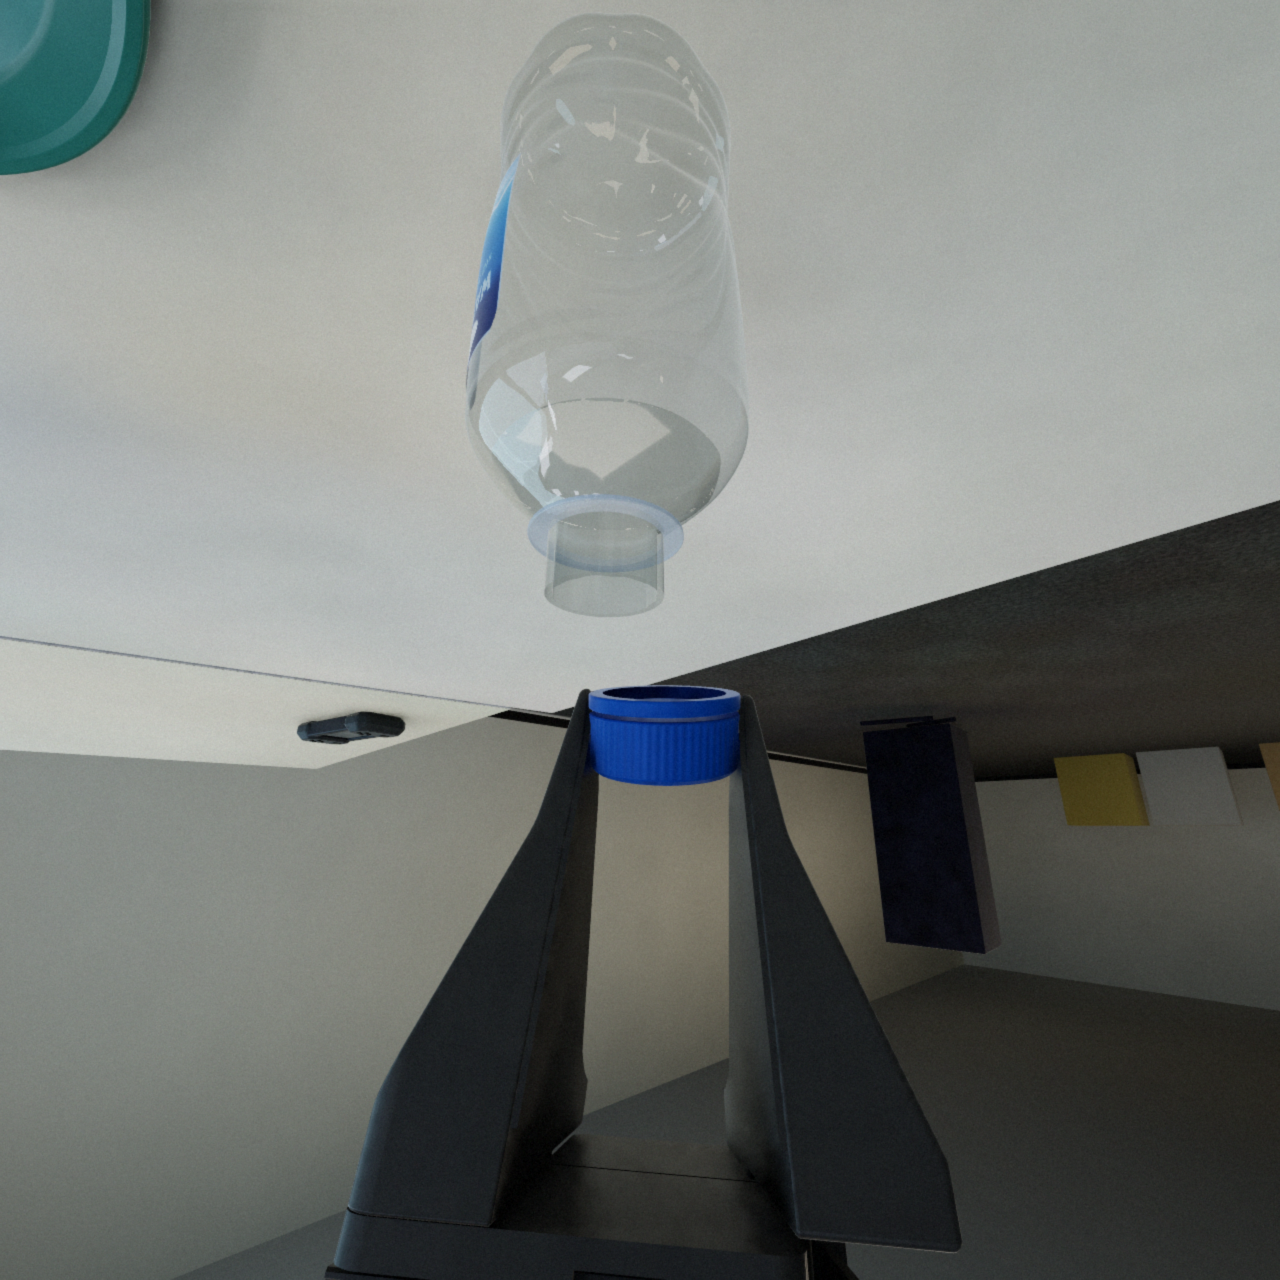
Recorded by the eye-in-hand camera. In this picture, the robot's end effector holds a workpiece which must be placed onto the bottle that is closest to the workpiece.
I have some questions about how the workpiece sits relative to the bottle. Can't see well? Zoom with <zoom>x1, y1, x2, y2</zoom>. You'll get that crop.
<zoom>380, 430, 830, 880</zoom>
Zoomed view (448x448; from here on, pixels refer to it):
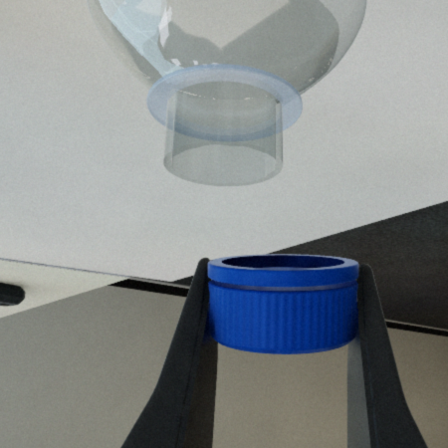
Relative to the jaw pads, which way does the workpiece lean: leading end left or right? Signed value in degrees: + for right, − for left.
-1.8
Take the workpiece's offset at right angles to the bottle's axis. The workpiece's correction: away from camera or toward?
Toward the camera.
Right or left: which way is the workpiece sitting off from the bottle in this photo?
right
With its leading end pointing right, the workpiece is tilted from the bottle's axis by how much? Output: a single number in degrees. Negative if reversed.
-0.7
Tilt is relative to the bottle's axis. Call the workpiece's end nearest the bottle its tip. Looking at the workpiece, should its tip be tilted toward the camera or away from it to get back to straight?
away
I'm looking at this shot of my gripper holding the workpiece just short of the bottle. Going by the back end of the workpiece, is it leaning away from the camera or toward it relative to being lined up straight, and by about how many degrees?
Away from the camera, 19.2°
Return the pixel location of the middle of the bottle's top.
[223, 165]
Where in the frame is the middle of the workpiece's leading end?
[282, 261]
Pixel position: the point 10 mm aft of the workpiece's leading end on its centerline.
[282, 310]
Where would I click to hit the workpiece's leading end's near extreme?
[287, 270]
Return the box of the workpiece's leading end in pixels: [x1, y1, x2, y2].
[207, 253, 358, 270]
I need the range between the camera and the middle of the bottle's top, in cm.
11.8 cm
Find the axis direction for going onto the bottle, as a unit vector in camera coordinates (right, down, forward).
[0.01, -0.95, 0.31]
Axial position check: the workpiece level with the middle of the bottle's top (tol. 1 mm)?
no
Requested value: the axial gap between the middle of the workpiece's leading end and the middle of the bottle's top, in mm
18.0
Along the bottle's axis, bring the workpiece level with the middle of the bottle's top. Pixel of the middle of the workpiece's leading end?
[282, 177]
